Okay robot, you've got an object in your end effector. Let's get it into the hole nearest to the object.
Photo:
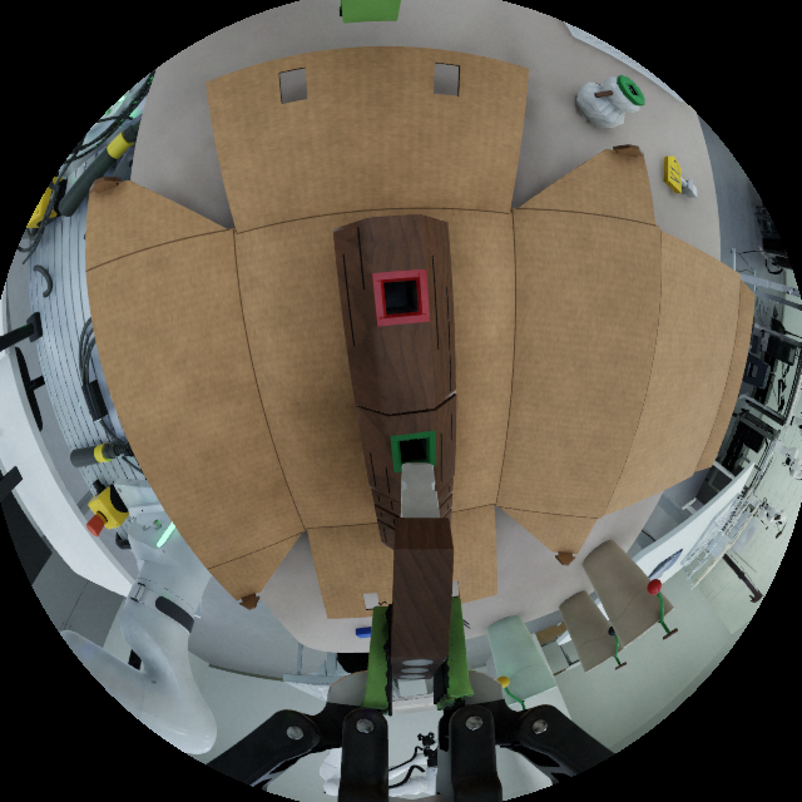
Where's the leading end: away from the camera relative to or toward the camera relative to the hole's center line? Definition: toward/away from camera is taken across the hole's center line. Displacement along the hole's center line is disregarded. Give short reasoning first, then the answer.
Leading end at [416, 470], hole at [414, 452]
Gap along the axis ≈ 19.7 mm
Pushed straight in, it lands at [409, 445]
Its miss has a component of 7.8 px toward the camera
Scale that way ≈ 1.75 px/mm
Offset = 7.8 / 1.75 = 4.5 mm
So: toward
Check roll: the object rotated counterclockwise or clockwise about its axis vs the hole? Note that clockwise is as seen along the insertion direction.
clockwise
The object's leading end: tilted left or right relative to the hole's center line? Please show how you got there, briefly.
Leading end at [416, 470]
50 mm back along its center line: [422, 578]
If it were straight, that would be at [445, 575]
The difference has a component of 23.2 px left
At about 3.62 px/mm, that's 23.2 / 3.62 = 6.4 mm
Its tail end leans asin(6.4 / 50) = 7° that way, so its leading end points right
So: right
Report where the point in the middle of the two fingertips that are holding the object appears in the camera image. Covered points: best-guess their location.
[413, 615]
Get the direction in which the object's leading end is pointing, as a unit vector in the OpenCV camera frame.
[0.01, -0.41, 0.91]
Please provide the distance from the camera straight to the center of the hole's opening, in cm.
13.6 cm
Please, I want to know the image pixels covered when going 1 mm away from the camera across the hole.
1.7
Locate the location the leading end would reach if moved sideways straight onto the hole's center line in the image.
[421, 478]
